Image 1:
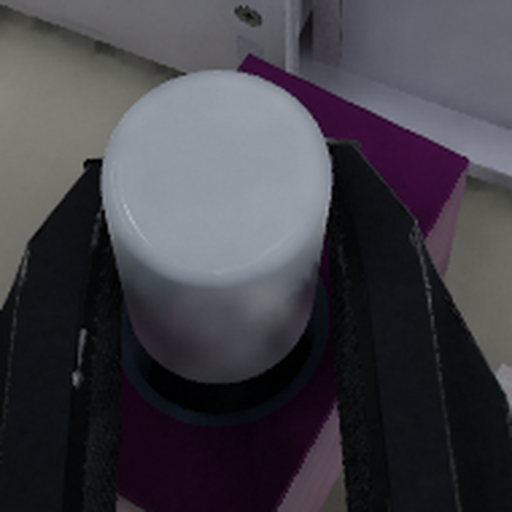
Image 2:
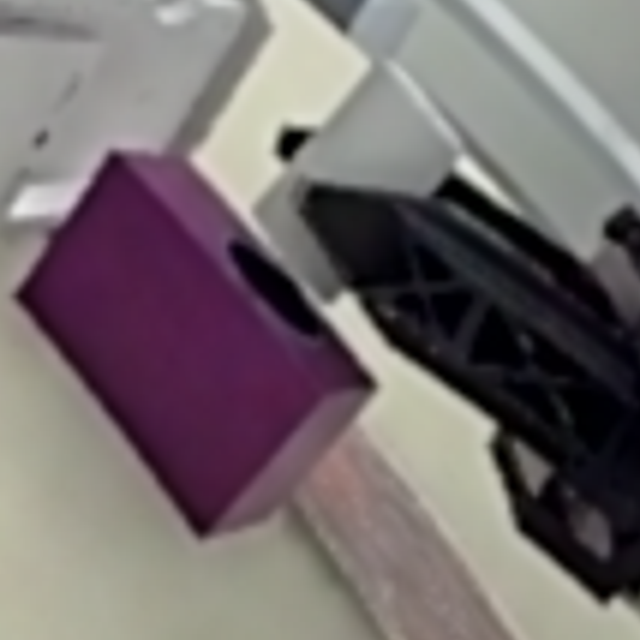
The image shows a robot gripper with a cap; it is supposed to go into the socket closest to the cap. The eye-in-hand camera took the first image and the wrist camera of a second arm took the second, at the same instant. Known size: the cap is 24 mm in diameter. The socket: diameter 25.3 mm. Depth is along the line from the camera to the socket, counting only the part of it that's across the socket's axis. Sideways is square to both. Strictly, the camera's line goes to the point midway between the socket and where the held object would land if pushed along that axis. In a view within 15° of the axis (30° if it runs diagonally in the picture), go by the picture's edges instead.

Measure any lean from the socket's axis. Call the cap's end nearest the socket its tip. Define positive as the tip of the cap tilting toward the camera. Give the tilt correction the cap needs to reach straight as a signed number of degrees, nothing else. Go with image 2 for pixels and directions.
-5.0

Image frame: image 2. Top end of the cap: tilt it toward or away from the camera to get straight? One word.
toward

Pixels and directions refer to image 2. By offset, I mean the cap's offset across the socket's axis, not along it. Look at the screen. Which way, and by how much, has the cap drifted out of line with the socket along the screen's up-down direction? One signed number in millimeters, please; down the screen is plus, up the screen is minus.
-1.0 mm
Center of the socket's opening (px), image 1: [222, 318]
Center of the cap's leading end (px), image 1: [221, 288]
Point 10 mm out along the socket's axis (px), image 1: [217, 288]
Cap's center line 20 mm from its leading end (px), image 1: [219, 239]
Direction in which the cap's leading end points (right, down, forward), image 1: [-0.08, 0.49, 0.87]
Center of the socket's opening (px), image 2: [274, 289]
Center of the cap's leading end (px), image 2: [291, 256]
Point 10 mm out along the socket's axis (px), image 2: [302, 251]
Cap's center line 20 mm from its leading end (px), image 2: [355, 184]
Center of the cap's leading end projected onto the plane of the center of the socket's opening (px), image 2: [271, 285]
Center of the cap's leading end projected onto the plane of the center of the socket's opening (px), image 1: [224, 310]
